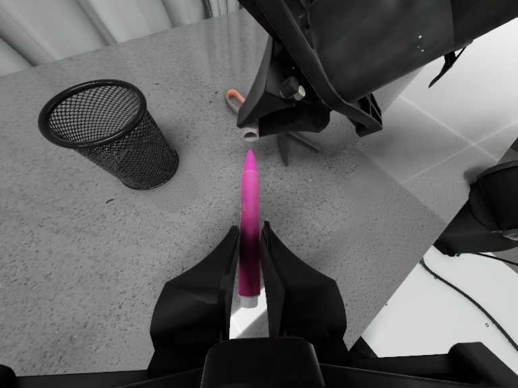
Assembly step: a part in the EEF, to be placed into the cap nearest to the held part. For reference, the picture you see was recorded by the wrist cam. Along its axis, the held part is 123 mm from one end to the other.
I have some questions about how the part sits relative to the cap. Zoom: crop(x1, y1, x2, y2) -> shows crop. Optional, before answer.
crop(210, 90, 310, 190)
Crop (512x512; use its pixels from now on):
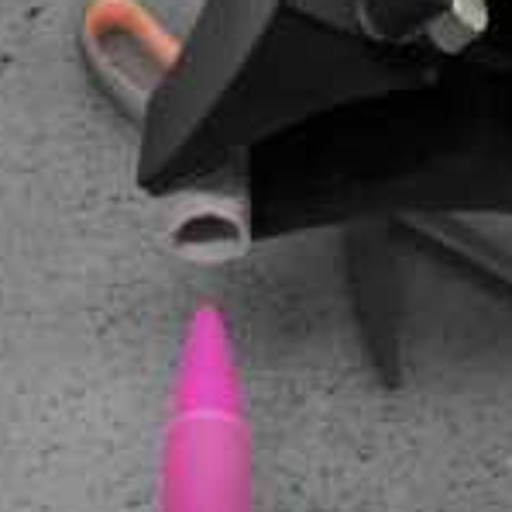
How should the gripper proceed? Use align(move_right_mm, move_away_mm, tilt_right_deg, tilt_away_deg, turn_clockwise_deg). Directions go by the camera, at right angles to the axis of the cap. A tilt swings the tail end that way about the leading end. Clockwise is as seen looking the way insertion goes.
align(0.2, 0.3, 0, 0, 0)
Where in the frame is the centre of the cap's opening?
(208, 239)
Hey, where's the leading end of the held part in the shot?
(207, 306)
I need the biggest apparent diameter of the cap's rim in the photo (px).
66 px
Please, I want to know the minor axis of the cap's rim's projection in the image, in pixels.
46 px
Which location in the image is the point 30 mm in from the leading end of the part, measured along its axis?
(206, 457)
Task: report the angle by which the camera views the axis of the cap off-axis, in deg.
50°
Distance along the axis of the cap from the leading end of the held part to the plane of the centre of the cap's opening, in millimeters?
15.1 mm
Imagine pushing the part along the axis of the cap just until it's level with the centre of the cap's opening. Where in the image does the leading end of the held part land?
(207, 238)
